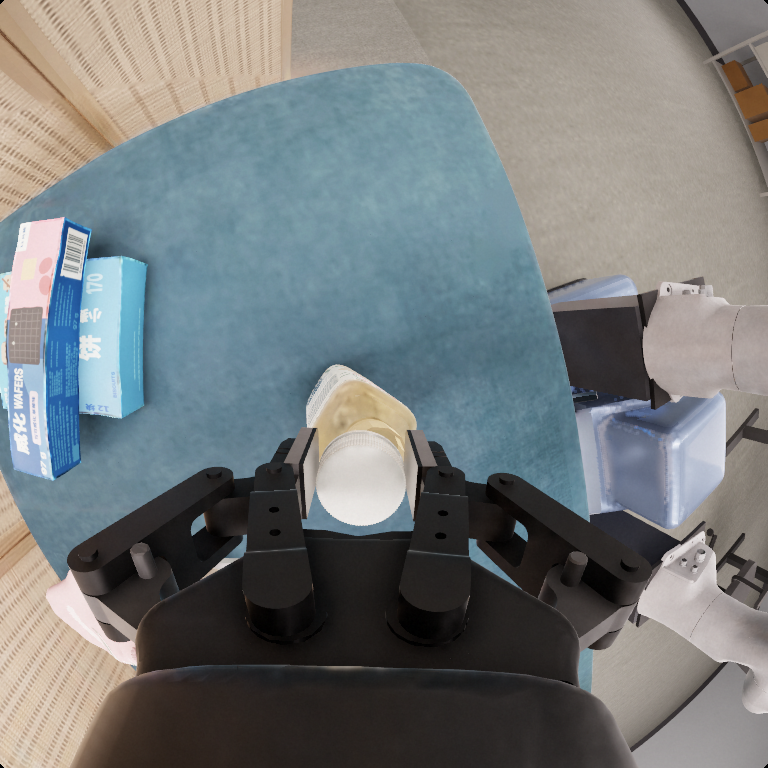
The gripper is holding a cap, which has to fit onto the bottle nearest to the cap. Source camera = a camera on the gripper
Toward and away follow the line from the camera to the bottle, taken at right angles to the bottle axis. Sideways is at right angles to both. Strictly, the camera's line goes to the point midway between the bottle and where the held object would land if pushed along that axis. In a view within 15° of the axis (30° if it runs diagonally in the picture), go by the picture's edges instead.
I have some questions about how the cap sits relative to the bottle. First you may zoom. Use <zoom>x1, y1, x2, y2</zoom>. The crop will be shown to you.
<zoom>240, 360, 430, 550</zoom>
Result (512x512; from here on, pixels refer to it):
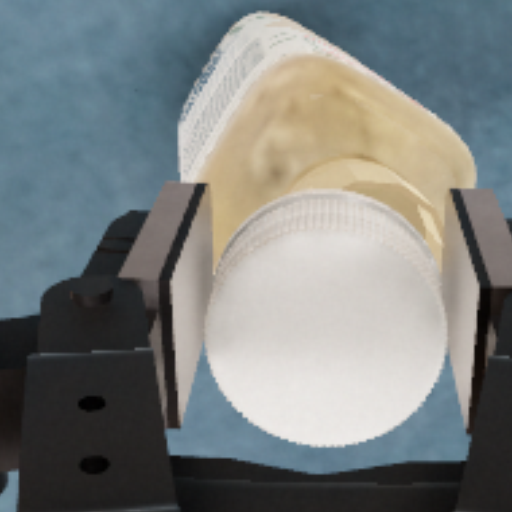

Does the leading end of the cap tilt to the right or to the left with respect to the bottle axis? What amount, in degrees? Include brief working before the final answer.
Leading end at (326, 299)
10 mm back along its center line: (326, 321)
If it were straight, that would be at (336, 320)
The difference has a component of 9.2 px to the left
At about 6.42 px/mm, that's 9.2 / 6.42 = 1.4 mm
Its tail end leans asin(1.4 / 10) = 8° that way, so its leading end points to the right
=> right, 8°

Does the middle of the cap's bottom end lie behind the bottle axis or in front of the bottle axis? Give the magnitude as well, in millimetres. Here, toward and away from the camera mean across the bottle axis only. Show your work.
Leading end at (326, 299), bottle at (369, 262)
Gap along the axis ≈ 23.9 mm
Pushed straight on, it lands at (307, 255)
Its miss has a component of 34.9 px toward the viewer
Scale that way ≈ 4.97 px/mm
Offset = 34.9 / 4.97 = 7.0 mm
=> in front, 7.0 mm

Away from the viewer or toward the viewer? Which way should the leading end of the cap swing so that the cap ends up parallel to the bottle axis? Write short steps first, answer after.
Leading end at (326, 299)
10 mm back along its center line: (326, 321)
If it were straight, that would be at (336, 320)
The difference has a component of 4.4 px toward the viewer
At about 5.9 px/mm, that's 4.4 / 5.9 = 0.7 mm
Its tail end leans asin(0.7 / 10) = 4° that way, so its leading end points away from the viewer
=> toward

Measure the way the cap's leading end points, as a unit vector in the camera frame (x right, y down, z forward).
[-0.05, -0.12, 0.99]

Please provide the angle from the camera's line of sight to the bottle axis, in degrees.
21°
